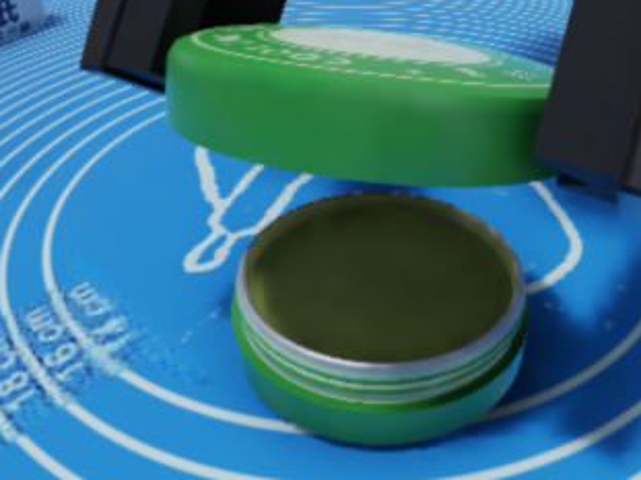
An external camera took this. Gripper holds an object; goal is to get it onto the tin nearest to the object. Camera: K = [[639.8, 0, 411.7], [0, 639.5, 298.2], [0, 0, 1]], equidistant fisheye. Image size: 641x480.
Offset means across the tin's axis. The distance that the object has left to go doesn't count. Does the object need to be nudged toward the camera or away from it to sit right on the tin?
Away from it

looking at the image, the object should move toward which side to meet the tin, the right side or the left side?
the right side

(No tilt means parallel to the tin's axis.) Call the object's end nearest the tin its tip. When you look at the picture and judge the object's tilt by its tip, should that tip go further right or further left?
The tip should go further right.

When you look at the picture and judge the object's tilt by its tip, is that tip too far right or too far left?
The tip is too far left.

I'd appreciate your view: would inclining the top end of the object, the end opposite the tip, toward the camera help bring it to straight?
Yes
